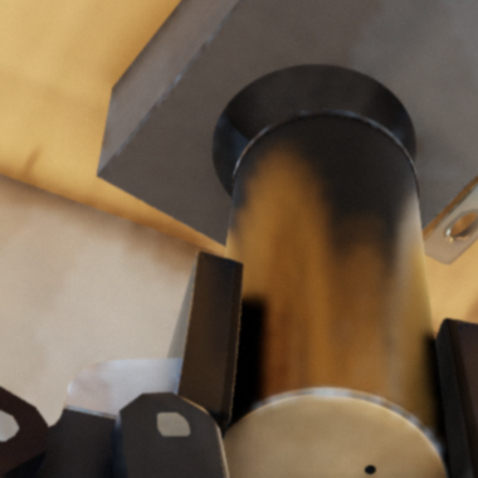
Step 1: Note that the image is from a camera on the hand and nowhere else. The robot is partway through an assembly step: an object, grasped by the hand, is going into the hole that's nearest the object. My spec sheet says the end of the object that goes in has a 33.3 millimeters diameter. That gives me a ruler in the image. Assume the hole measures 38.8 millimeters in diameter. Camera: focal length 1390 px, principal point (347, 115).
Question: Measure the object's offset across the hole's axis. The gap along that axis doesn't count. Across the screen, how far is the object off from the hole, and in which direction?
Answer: 1.6 mm to the right
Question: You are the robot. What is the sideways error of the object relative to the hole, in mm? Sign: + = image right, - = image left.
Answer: +1.6 mm
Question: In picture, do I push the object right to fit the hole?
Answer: No
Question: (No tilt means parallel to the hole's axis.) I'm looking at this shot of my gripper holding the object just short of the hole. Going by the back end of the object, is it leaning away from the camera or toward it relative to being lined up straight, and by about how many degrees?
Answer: Toward the camera, 8°
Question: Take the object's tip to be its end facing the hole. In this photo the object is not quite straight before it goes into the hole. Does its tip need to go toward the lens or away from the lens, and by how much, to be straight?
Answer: Toward the lens, 8°
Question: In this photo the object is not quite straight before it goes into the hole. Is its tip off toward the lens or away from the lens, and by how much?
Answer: Away from the lens, 8°
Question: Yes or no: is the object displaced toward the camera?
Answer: Yes
